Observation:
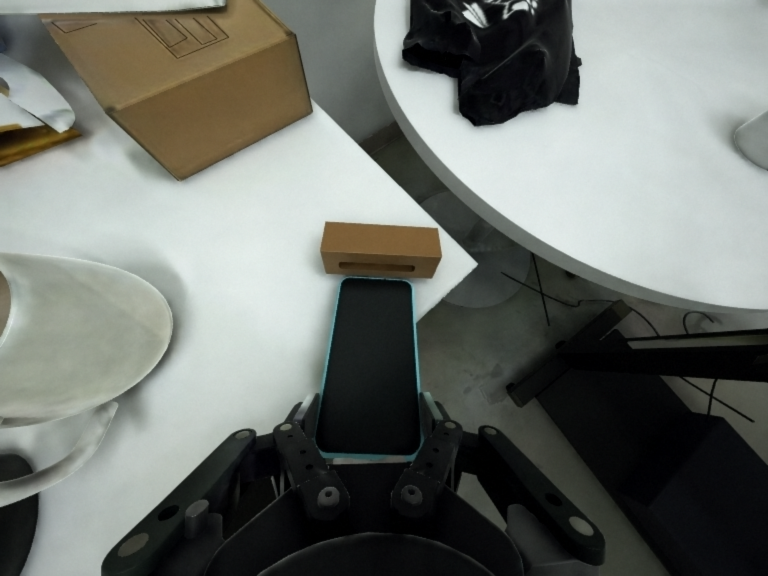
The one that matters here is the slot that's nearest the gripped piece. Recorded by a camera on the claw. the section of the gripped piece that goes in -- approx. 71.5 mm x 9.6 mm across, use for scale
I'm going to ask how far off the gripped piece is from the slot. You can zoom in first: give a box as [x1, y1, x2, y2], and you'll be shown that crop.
[200, 200, 550, 550]
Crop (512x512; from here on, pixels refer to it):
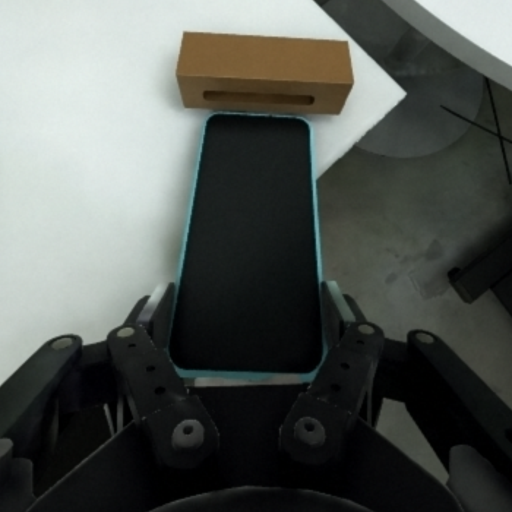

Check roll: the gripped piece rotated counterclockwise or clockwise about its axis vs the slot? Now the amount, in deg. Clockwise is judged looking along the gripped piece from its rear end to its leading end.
1° counterclockwise

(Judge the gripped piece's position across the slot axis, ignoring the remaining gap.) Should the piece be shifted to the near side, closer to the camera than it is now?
Yes

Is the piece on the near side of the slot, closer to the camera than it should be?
No

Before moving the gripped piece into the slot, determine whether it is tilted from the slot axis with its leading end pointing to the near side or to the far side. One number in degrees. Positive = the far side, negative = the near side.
5
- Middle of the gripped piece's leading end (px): (258, 116)
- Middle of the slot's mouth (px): (259, 98)
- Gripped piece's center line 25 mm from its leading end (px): (256, 148)
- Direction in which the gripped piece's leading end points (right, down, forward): [0.02, -0.81, 0.59]
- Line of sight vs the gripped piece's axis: 52°
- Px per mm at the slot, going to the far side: 0.9
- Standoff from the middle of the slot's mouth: 7.4 mm
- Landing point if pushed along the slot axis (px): (258, 107)
